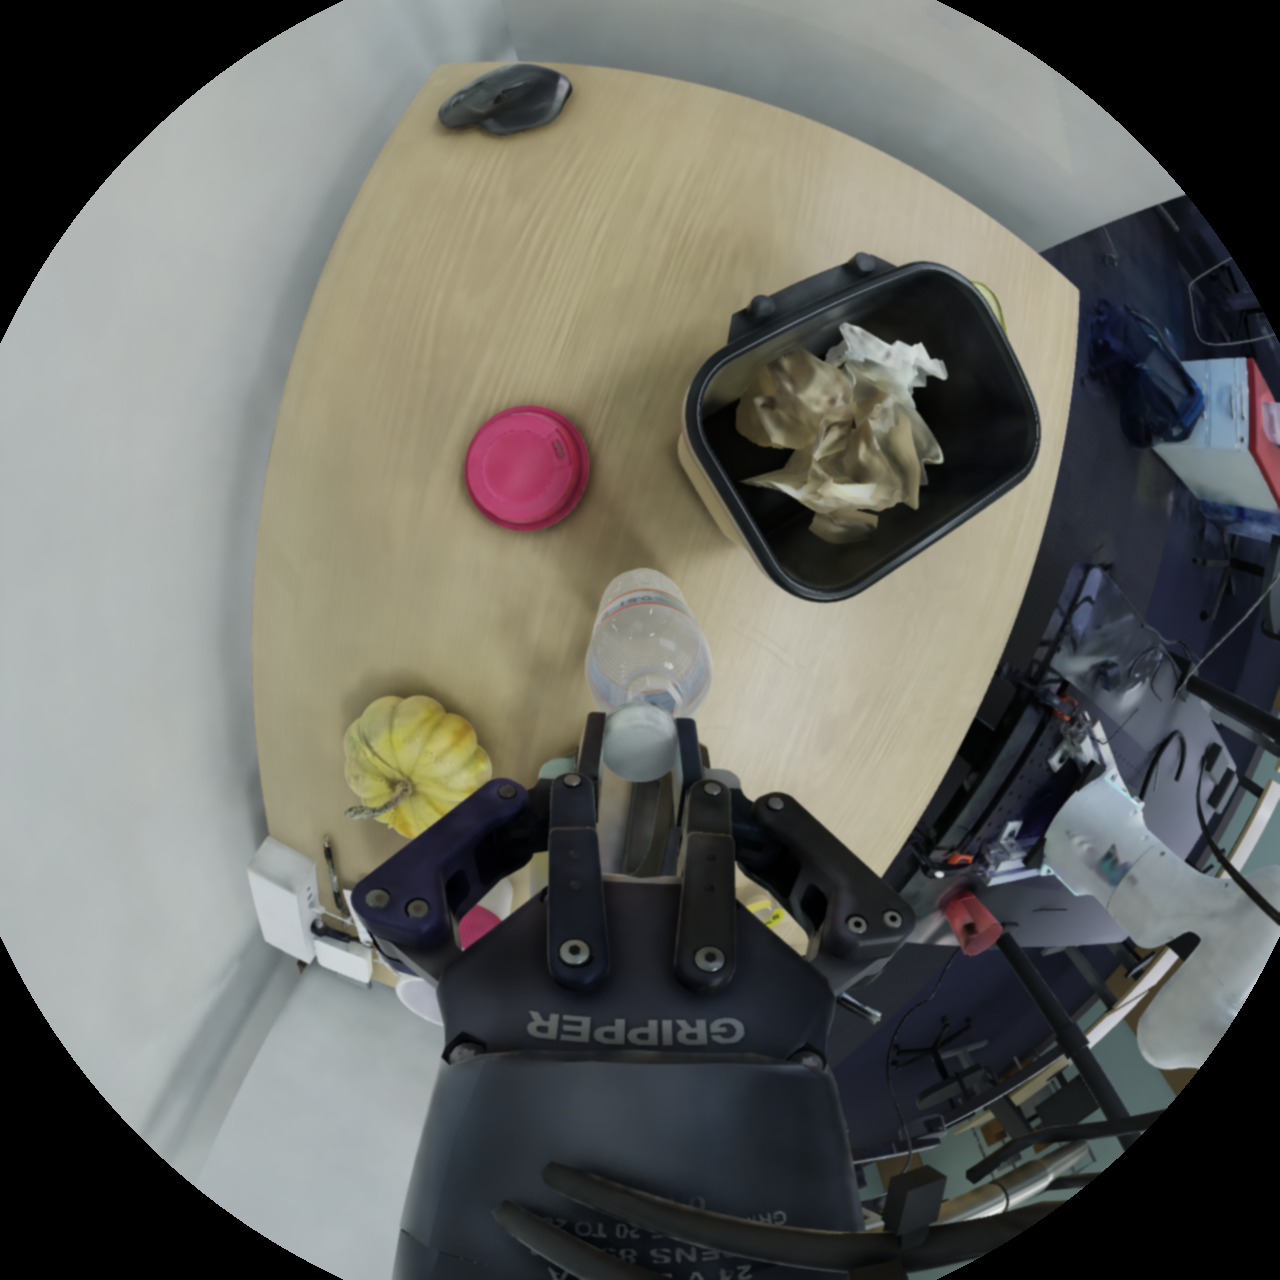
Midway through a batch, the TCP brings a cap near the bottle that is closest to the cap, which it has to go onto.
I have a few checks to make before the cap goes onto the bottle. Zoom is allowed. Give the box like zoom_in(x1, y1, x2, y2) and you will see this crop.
zoom_in(560, 650, 720, 810)
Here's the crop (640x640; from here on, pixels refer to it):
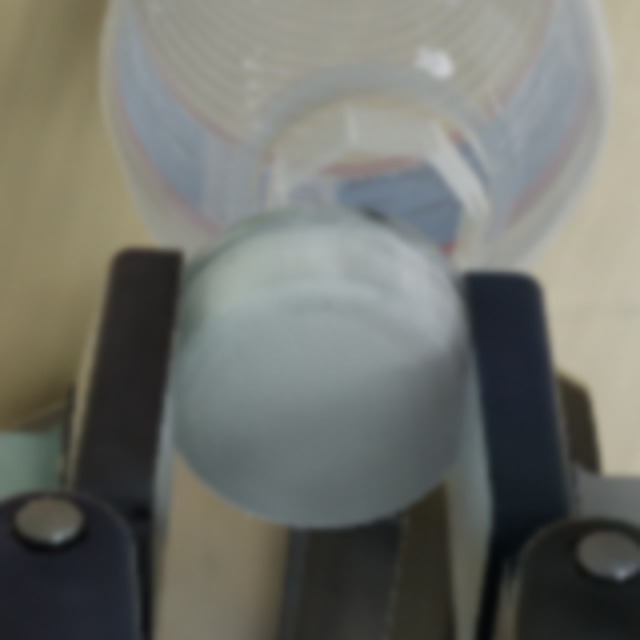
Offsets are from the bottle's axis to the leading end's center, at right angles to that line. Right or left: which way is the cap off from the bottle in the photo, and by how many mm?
Left, 6 mm
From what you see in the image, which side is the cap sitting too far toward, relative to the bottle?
The left
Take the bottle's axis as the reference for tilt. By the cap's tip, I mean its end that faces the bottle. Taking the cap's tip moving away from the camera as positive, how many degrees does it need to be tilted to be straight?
7°
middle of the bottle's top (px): (375,241)
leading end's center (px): (320,334)
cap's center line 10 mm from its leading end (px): (320,398)
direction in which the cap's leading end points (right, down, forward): [0.00, -0.40, 0.92]
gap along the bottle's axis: 20 mm
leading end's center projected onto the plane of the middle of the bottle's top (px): (316,244)
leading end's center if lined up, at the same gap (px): (385,330)
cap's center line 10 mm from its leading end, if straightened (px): (323,387)
